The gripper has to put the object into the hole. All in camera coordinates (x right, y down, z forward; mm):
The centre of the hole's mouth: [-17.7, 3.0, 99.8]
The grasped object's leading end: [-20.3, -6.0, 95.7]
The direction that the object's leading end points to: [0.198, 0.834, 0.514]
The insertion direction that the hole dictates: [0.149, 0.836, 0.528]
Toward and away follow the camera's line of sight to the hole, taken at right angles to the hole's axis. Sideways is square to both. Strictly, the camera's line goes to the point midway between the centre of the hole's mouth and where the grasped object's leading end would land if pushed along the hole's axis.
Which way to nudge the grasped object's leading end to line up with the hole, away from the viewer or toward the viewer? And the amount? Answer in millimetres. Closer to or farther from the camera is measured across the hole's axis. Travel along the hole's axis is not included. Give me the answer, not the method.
Toward, 1.6 mm
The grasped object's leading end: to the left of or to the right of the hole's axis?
Left
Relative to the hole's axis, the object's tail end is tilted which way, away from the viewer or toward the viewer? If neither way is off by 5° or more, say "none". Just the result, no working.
none
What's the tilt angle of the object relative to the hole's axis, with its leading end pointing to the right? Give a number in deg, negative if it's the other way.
3
